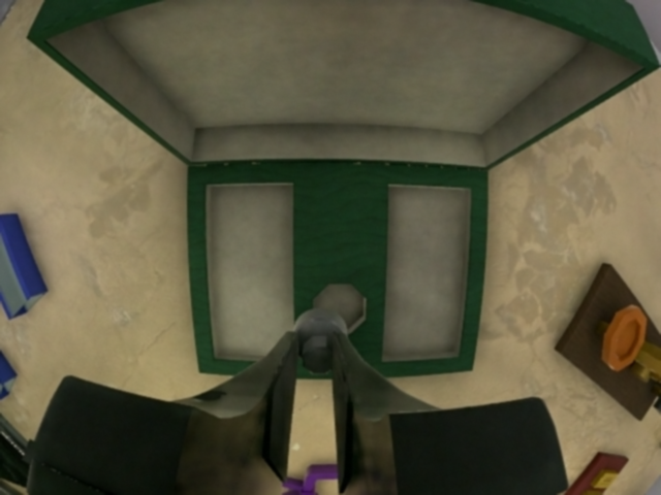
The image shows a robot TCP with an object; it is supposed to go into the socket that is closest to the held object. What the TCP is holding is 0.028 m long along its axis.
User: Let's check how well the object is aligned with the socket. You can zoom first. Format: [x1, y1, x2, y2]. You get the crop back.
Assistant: [260, 260, 400, 400]
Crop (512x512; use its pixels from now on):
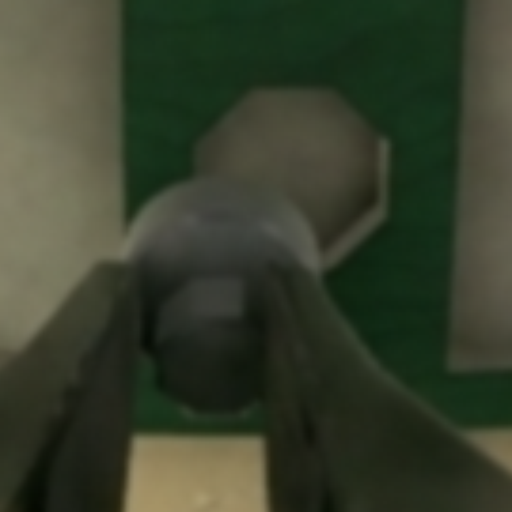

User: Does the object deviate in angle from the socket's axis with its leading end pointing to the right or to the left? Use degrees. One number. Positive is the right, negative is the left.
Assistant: 1

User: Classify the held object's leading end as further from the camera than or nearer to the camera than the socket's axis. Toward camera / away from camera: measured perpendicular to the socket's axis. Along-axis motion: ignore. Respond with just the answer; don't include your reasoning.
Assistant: further

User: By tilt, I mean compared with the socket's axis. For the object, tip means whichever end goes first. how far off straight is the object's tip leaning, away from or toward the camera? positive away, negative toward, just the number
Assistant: -7°

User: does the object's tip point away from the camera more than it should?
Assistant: no

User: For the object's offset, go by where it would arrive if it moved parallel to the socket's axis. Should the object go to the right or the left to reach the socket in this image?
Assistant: The right

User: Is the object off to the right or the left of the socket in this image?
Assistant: The left

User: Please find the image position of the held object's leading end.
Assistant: [220, 259]

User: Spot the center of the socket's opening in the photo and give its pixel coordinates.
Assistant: [292, 183]

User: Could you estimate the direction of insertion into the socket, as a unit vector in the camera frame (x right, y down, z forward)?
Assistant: [-0.02, -0.11, 0.99]

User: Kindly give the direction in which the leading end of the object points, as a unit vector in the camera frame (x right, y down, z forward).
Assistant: [-0.01, -0.23, 0.97]

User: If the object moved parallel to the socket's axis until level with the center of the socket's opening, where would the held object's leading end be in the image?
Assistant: [221, 210]
